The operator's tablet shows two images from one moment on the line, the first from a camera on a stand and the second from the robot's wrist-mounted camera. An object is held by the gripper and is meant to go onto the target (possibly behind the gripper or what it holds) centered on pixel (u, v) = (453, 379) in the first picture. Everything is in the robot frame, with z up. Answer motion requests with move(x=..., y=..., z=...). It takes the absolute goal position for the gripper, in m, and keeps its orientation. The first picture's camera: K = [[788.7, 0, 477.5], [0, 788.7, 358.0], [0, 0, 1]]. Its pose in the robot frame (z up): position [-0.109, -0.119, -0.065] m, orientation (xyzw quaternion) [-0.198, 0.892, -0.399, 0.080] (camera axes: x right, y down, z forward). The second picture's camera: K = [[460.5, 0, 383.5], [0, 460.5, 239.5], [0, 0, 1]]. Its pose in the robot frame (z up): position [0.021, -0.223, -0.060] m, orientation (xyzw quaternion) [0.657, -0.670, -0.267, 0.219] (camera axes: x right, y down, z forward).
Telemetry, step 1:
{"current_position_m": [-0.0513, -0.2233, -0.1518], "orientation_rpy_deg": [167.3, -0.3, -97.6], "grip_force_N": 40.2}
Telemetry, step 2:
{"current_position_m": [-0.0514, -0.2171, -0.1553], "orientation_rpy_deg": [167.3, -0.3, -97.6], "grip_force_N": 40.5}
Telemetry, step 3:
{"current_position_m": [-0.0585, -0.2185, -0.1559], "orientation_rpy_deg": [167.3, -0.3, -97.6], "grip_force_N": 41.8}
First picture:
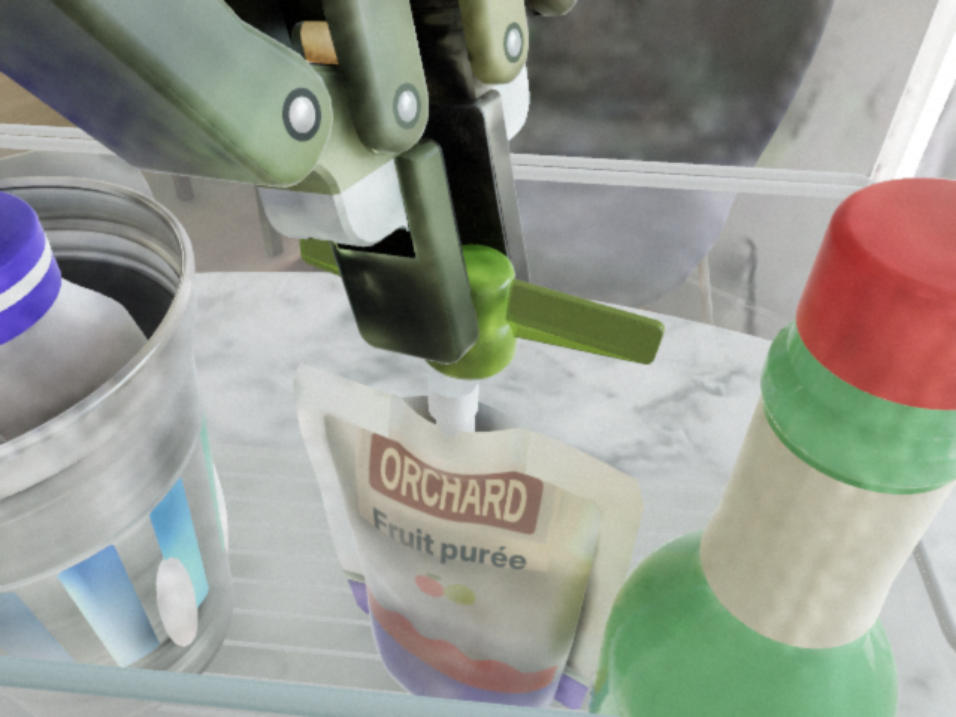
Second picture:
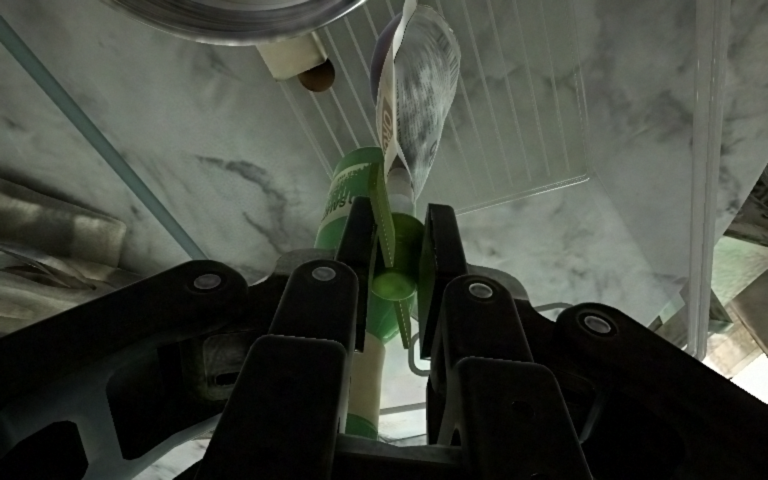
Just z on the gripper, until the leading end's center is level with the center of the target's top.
move(x=-0.0585, y=-0.2185, z=-0.1638)
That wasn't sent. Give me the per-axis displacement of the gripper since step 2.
[-0.0071, -0.0014, -0.0006]
